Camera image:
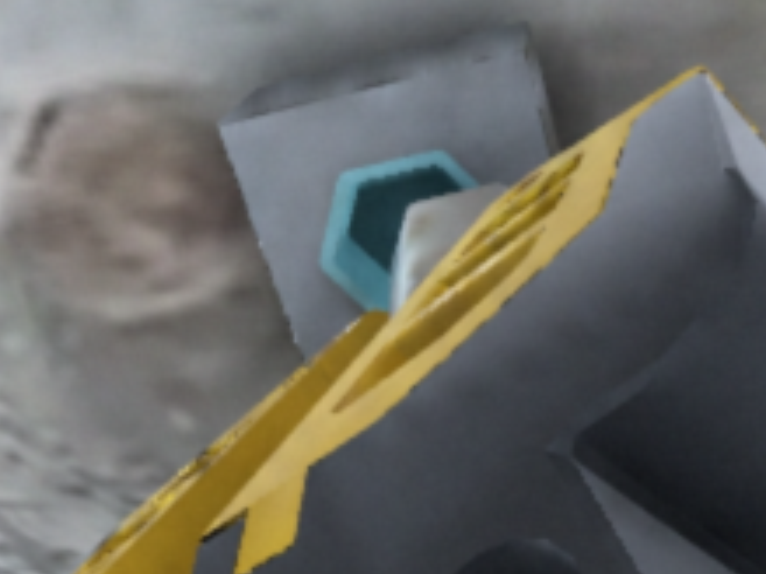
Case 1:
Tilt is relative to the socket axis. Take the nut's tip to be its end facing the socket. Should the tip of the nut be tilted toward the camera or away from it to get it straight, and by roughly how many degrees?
Away from the camera, 15°

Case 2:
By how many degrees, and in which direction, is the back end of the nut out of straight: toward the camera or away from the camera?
15°, away from the camera

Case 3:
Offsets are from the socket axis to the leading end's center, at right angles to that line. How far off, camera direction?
3 mm too close to the camera.

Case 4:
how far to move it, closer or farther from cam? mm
farther, 3 mm

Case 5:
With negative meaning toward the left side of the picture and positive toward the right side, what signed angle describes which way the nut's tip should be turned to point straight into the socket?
+11°

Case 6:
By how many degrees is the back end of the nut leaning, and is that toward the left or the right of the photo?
11°, toward the right.

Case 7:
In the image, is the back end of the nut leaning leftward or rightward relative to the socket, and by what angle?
Rightward, 11°

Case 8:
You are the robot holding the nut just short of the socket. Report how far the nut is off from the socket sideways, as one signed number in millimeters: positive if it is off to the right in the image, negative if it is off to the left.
+7 mm

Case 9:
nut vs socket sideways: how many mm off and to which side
7 mm, right
